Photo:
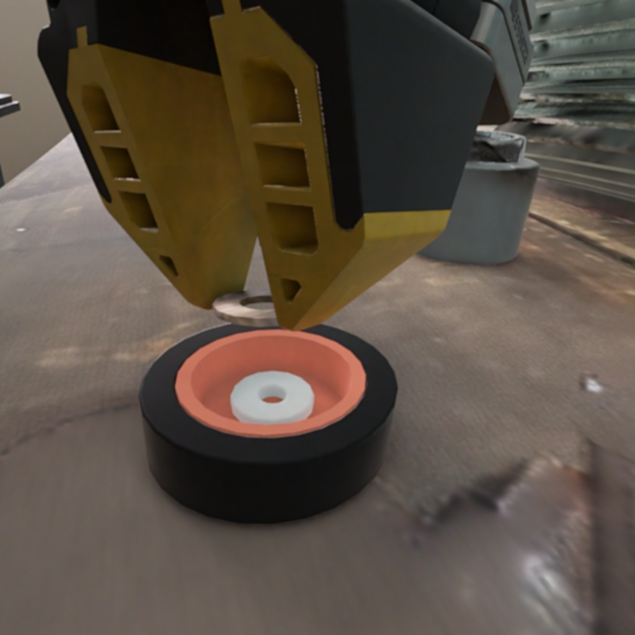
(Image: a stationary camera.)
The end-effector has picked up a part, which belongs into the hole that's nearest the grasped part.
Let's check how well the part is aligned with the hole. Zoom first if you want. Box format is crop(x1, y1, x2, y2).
crop(90, 200, 450, 560)
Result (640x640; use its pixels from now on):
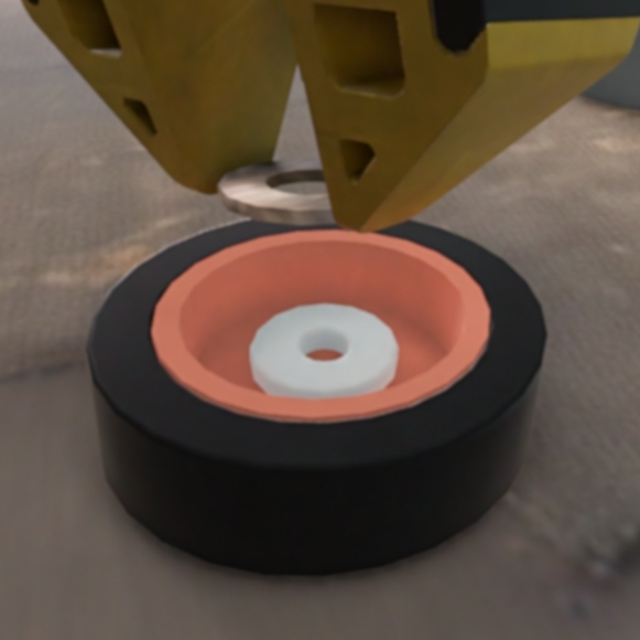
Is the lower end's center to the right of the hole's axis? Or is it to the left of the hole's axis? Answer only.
left
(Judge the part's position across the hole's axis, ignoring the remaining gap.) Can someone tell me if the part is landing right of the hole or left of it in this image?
It's landing left of it.
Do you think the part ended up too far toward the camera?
Yes
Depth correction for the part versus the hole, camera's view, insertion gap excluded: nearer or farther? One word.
farther
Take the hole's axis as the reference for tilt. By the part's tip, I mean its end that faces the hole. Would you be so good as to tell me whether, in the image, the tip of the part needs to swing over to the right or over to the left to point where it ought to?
It needs to swing 2° over to the left.
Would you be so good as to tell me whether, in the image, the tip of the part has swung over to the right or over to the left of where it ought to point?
It has swung 2° over to the right.
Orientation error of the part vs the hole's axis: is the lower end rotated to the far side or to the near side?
near side
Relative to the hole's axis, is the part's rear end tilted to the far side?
yes
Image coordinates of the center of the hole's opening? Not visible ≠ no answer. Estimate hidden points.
[325, 307]
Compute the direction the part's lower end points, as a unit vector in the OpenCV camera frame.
[-0.02, 0.95, 0.31]
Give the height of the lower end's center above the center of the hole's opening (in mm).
21
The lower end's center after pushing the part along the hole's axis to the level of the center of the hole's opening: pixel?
[310, 317]
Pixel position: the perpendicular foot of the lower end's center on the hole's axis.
[327, 187]
